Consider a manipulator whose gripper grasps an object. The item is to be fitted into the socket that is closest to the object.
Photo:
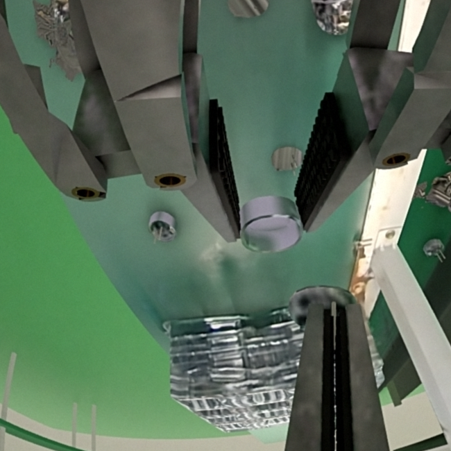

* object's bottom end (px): (323, 308)
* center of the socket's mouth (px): (272, 234)
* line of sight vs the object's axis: 41°
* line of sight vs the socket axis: 46°

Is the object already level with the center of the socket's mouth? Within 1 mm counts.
no
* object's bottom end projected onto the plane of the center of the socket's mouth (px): (300, 231)

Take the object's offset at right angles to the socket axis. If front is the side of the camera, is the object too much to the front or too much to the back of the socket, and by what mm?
Too much to the back, 1.8 mm.

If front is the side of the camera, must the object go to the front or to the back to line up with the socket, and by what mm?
To the front, 1.8 mm.

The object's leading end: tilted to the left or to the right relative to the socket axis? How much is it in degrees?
right, 13°

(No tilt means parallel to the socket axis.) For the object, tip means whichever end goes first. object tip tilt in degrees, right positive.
13

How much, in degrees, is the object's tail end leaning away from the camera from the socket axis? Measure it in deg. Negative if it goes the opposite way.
-21

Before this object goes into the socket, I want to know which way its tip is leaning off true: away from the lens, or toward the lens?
Away from the lens
